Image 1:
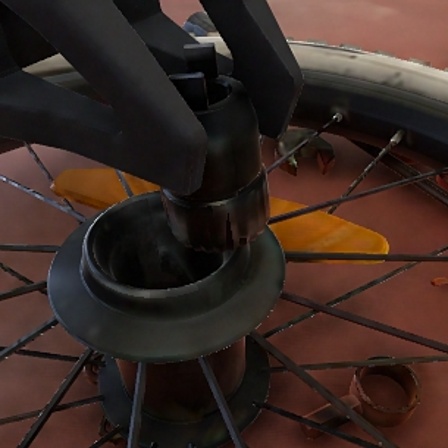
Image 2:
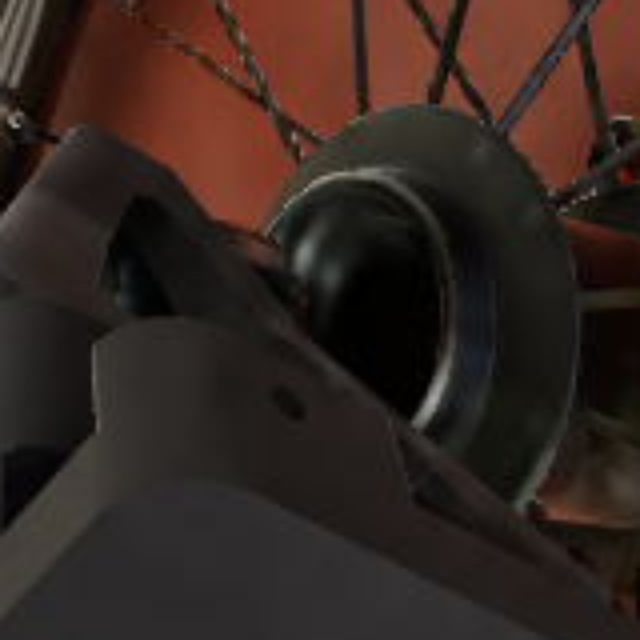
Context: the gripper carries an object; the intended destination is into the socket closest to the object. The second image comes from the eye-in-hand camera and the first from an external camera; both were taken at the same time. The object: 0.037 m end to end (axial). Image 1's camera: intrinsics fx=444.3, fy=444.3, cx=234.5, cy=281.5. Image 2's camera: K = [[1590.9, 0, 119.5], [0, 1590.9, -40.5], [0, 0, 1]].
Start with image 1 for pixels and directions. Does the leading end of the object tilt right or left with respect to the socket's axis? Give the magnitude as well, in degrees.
6° right
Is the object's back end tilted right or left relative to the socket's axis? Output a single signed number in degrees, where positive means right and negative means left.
-6
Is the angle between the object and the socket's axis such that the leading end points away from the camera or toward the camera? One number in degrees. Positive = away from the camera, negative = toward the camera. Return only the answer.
-1
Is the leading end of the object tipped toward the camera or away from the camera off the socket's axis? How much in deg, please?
1° toward
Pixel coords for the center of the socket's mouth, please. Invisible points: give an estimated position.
(164, 234)
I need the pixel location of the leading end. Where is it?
(220, 223)
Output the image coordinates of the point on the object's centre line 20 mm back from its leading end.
(207, 146)
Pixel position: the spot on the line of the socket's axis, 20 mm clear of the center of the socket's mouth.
(153, 161)
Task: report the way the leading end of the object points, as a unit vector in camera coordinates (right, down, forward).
[0.11, 0.68, 0.72]
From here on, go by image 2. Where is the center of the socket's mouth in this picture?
(333, 322)
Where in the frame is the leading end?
(244, 320)
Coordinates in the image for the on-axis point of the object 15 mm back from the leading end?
(162, 304)
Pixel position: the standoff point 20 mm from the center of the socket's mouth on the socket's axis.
(209, 298)
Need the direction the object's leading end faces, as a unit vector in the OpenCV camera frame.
[0.73, 0.27, 0.63]
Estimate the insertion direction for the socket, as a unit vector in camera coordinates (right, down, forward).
[0.80, 0.27, 0.54]
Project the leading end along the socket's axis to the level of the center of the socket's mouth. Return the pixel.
(261, 323)
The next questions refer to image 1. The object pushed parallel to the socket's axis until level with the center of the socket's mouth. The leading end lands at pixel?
(221, 232)
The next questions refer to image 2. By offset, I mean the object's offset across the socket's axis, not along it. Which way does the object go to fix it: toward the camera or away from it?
Toward the camera, 13.4 mm.
